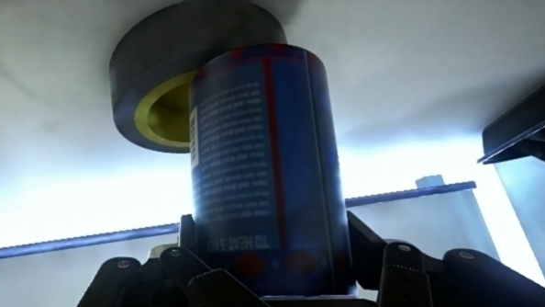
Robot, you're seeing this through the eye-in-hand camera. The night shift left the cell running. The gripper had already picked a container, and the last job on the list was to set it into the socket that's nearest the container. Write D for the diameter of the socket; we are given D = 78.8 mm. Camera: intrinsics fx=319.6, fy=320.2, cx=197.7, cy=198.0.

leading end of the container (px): (255, 89)
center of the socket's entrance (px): (206, 115)
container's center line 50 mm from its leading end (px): (262, 175)
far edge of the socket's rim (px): (215, 139)
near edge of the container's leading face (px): (252, 43)
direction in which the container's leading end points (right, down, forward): [-0.03, -0.97, 0.24]
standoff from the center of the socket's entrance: 9 mm
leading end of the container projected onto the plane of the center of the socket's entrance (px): (252, 75)

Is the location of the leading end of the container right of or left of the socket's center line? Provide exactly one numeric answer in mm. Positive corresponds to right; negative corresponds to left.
31

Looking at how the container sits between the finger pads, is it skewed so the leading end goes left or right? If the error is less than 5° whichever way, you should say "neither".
neither

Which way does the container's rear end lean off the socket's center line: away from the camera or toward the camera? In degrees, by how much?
away, 0.2°

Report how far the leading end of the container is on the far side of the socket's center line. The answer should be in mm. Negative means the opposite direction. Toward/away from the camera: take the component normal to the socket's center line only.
-30

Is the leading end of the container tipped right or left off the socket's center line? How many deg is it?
right, 7.8°
